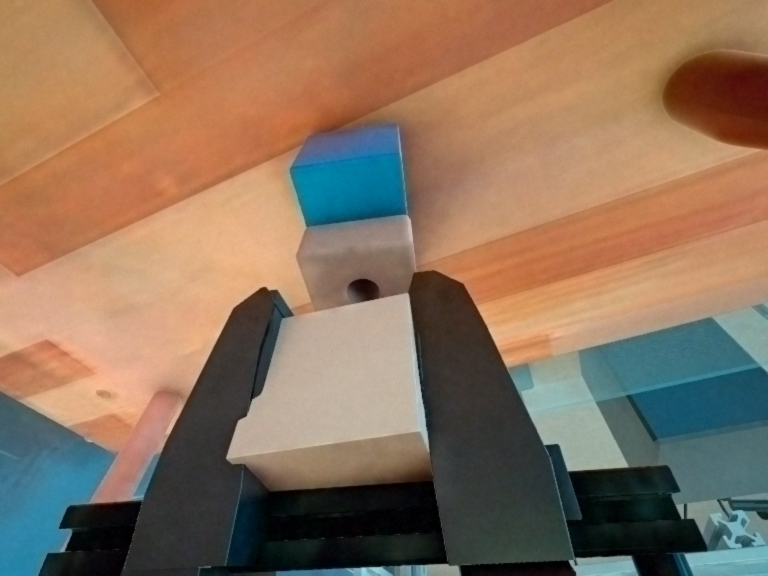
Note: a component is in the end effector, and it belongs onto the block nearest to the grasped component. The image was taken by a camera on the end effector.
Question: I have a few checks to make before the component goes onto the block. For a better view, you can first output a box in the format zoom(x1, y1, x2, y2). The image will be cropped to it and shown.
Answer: zoom(110, 150, 500, 540)
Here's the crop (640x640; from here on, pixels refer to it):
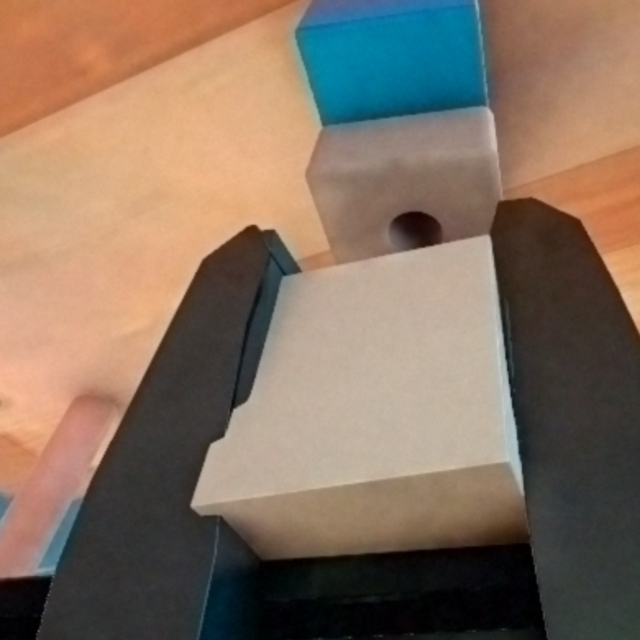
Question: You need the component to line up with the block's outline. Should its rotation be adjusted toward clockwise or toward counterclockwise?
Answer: It should be adjusted toward clockwise.
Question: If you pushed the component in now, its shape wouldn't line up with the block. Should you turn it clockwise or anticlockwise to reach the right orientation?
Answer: Turn it clockwise.
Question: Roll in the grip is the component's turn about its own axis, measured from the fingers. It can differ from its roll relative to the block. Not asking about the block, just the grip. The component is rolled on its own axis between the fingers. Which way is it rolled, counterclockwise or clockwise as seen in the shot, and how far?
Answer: Counterclockwise, 6.0°
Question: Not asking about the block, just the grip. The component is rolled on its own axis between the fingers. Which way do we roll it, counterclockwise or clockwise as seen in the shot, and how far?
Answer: Clockwise, 6.0°
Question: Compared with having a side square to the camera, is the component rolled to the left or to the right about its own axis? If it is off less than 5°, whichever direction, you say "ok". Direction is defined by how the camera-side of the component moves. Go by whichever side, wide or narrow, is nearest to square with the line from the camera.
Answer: Left
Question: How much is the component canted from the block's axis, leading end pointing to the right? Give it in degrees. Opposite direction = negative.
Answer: -1.0
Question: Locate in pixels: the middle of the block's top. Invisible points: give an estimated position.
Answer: [414, 233]
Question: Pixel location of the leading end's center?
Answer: [407, 330]
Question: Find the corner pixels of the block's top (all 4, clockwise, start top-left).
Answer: [299, 170], [497, 146], [512, 287], [347, 303]
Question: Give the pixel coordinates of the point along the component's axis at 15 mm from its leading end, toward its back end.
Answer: [401, 428]
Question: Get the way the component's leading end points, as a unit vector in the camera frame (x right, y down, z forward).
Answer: [-0.01, -0.65, 0.76]
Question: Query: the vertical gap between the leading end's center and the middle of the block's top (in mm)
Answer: 21
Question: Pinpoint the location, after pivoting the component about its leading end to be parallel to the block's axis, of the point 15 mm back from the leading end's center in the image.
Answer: [399, 427]
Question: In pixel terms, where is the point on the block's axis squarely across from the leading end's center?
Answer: [406, 329]
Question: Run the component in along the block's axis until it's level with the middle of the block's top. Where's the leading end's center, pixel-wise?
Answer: [414, 234]
